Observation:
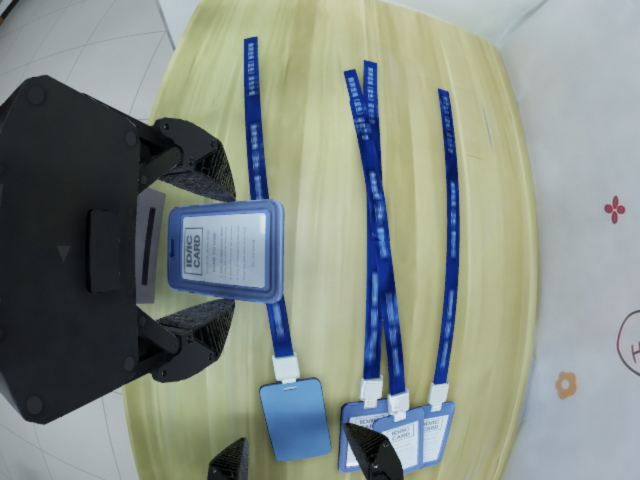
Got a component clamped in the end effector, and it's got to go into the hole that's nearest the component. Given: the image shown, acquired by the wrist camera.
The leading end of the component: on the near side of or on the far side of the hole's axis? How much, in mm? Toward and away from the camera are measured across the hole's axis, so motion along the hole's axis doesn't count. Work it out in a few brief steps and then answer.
Leading end at (168, 248), hole at (147, 245)
Gap along the axis ≈ 21.2 mm
Pushed straight in, it lands at (155, 247)
Its miss has a component of 7.9 px to the far side
Scale that way ≈ 0.9 px/mm
Offset = 7.9 / 0.9 = 8.8 mm
Final answer: far side, 8.8 mm
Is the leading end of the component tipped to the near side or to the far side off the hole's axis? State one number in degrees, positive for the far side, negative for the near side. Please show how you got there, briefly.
If it were straight, the component would be seen about 36° from end-on
It's seen about 40° from end-on
Its tail end leans 40 - 36 = 4° to the far side, so its leading end points to the near side
Final answer: -4
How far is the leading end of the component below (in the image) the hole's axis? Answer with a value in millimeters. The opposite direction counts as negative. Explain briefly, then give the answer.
Leading end at (168, 248), hole at (147, 245)
Gap along the axis ≈ 21.2 mm
Pushed straight in, it lands at (155, 247)
Its miss has a component of 1.4 px toward the bottom of the picture
Scale that way ≈ 1.13 px/mm
Offset = 1.4 / 1.13 = 1.2 mm
Final answer: 1.2
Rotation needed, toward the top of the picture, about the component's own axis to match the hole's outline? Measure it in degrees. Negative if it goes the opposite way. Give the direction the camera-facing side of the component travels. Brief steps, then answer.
Across its leading end, its midline runs from (168, 283) to (169, 212)
Matched to the hole, that would run from (165, 283) to (172, 213)
So it's rolled about 7° toward the bottom of the picture
Final answer: 7
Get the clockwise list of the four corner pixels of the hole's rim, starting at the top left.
(150, 206), (155, 207), (147, 285), (141, 285)
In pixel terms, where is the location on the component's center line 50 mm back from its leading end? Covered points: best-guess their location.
(211, 249)
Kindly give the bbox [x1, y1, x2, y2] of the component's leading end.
[166, 212, 172, 283]
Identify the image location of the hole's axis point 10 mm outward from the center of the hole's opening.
(153, 246)
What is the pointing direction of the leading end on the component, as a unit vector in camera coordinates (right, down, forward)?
[-0.94, -0.01, 0.33]
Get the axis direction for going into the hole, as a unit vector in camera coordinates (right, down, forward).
[-0.92, 0.00, 0.39]
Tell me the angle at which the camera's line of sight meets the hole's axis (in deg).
32°
